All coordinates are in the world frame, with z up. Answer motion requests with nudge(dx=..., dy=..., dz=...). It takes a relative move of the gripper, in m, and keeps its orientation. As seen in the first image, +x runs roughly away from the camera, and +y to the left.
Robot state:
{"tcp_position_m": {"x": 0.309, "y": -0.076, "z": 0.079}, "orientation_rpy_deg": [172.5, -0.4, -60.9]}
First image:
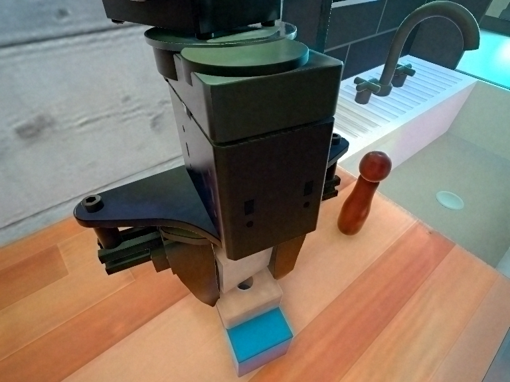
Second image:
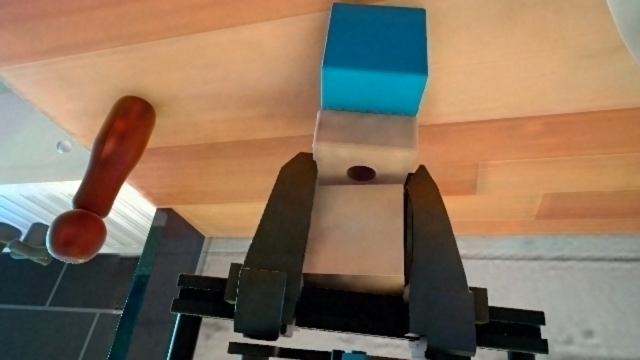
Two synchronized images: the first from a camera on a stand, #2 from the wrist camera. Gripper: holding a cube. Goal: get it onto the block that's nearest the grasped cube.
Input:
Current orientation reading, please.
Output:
[172.5, -0.4, -60.9]
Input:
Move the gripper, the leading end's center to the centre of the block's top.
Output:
nudge(dx=-0.010, dy=-0.006, dz=-0.006)
